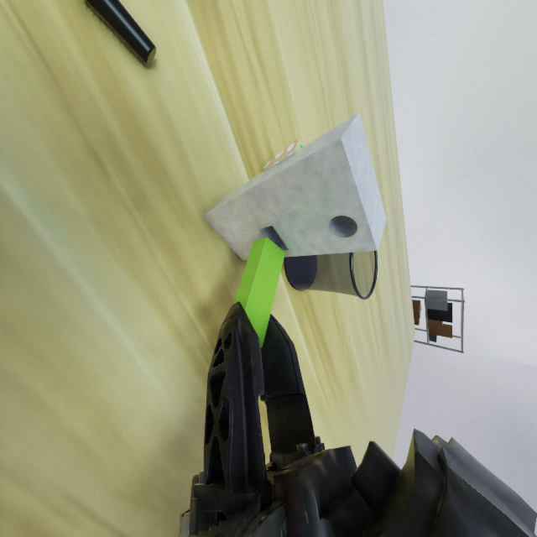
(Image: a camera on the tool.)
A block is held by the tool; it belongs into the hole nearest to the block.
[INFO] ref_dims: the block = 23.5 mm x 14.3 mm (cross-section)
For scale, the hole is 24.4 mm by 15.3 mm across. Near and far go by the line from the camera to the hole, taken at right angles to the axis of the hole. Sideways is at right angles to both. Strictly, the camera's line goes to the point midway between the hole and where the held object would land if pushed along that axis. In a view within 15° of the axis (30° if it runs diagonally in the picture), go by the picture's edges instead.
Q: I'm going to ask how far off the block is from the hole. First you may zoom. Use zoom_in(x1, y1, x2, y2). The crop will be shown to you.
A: zoom_in(150, 180, 320, 350)
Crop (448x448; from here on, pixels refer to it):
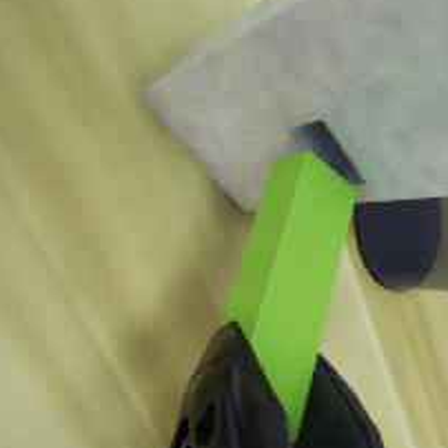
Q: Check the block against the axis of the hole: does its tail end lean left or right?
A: Right
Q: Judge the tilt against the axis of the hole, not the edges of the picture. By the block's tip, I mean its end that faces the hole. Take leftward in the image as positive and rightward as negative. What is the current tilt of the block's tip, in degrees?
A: 17°
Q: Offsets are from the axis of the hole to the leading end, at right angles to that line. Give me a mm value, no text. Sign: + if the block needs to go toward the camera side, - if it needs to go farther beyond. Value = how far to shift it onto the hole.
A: 4.4
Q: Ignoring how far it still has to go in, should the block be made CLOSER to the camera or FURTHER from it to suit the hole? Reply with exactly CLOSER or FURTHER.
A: CLOSER
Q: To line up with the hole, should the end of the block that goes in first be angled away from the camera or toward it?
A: away
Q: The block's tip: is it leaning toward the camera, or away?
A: toward
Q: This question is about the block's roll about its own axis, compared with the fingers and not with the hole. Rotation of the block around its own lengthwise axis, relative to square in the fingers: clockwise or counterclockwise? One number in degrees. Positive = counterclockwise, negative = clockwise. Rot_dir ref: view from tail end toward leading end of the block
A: -1
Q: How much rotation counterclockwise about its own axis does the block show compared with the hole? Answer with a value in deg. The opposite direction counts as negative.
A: -1
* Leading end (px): [316, 174]
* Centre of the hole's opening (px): [326, 156]
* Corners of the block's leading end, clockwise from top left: [273, 157], [308, 148], [358, 189], [323, 195]
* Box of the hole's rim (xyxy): [286, 119, 366, 187]
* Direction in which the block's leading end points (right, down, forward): [0.24, -0.91, 0.35]
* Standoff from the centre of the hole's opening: 4.1 mm
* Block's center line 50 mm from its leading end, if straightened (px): [222, 312]
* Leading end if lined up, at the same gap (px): [320, 166]
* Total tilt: 17 degrees
